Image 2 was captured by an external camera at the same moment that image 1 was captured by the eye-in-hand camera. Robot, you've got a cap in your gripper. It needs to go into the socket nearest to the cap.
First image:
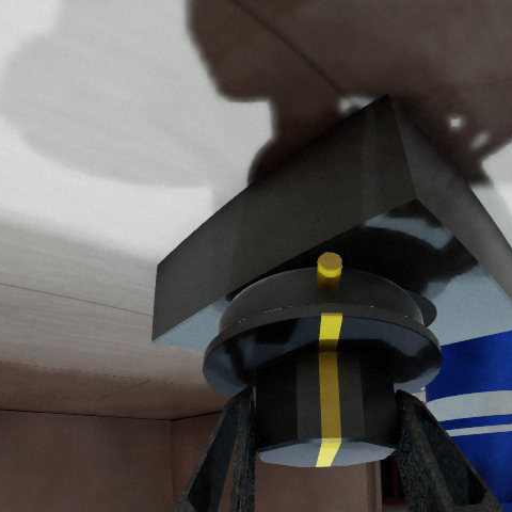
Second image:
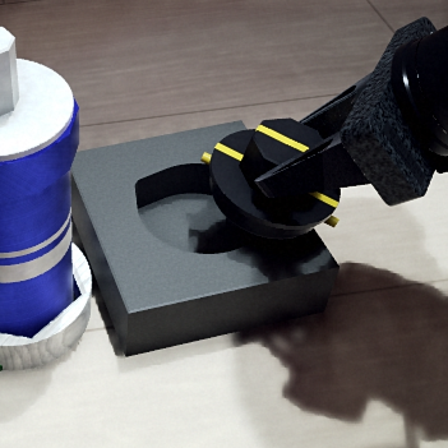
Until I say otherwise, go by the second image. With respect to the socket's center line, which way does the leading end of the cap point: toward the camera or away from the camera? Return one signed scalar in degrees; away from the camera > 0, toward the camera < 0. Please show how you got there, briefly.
Leading end at (264, 196)
30 mm back along its center line: (281, 162)
If it were straight, that would be at (272, 159)
The difference has a component of 0.8 px toward the camera
At about 1.12 px/mm, that's 0.8 / 1.12 = 0.7 mm
Its rear end leans asin(0.7 / 30) = 1° that way, so its leading end points away from the camera
=> 1
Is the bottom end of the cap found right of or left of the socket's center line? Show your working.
Leading end at (264, 196), socket at (201, 206)
Gap along the axis ≈ 12.0 mm
Pushed straight in, it lands at (261, 210)
Its miss has a component of 59.4 px right
Scale that way ≈ 1.64 px/mm
Offset = 59.4 / 1.64 = 36.2 mm
=> right
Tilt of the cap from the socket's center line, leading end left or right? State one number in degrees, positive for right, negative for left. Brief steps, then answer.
Leading end at (264, 196)
30 mm back along its center line: (281, 162)
If it were straight, that would be at (272, 159)
The difference has a component of 9.5 px right
At about 1.78 px/mm, that's 9.5 / 1.78 = 5.3 mm
Its rear end leans asin(5.3 / 30) = 10° that way, so its leading end points left
=> -10
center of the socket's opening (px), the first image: (346, 323)
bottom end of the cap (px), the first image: (320, 325)
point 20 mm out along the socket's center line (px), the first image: (349, 367)
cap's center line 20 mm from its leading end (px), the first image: (323, 378)
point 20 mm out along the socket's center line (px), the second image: (205, 182)
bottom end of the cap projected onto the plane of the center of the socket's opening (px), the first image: (318, 293)
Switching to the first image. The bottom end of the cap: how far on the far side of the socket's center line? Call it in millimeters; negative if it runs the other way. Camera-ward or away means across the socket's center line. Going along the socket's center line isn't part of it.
-35.1
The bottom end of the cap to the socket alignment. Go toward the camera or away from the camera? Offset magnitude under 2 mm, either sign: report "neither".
away
